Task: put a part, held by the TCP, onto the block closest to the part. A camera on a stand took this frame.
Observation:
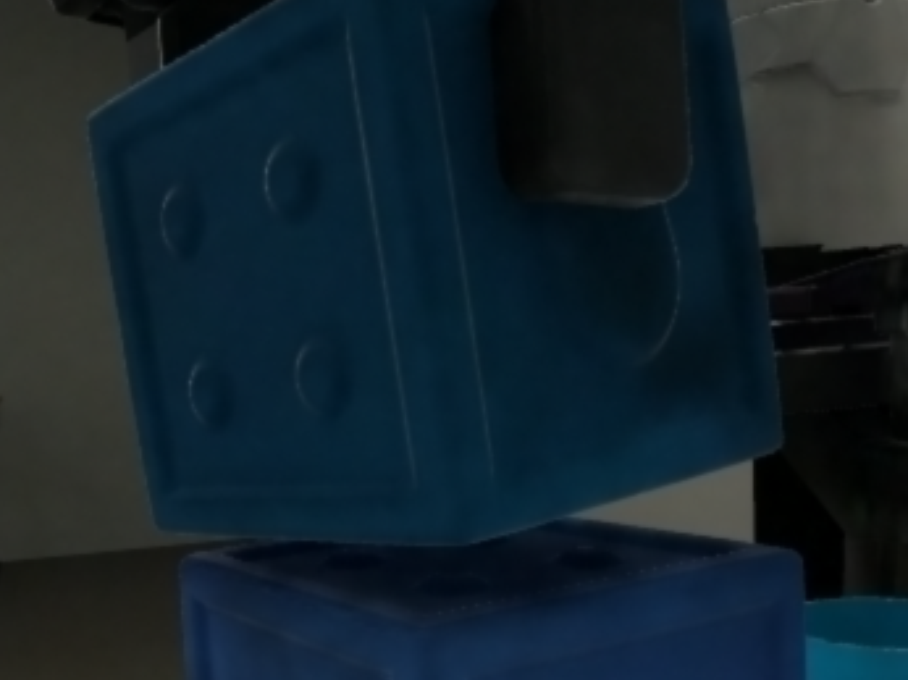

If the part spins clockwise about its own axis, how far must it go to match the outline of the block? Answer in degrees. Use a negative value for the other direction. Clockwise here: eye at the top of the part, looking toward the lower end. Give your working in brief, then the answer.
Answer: Across its lower end, its midline runs from [278, 543] to [595, 458]
Matched to the block, that would run from [260, 542] to [617, 458]
So it's rolled about 8° counterclockwise
=> 8
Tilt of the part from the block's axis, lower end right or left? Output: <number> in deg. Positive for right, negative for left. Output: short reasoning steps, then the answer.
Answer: Lower end at [455, 496]
50 mm back along its center line: [394, 81]
If it were straight, that would be at [432, 74]
The difference has a component of 38.5 px left
At about 8.61 px/mm, that's 38.5 / 8.61 = 4.5 mm
Its top leans asin(4.5 / 50) = 5° that way, so its lower end points right
=> 5
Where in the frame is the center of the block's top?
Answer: [465, 550]
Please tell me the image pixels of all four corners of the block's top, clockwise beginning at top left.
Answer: [172, 553], [493, 502], [810, 546], [416, 632]
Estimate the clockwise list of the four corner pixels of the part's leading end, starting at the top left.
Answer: [150, 537], [448, 464], [791, 451], [465, 553]
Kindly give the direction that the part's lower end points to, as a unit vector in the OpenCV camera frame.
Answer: [0.16, 0.99, 0.07]
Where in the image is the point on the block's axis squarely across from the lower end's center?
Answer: [462, 496]
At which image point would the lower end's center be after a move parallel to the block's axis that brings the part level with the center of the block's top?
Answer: [457, 550]
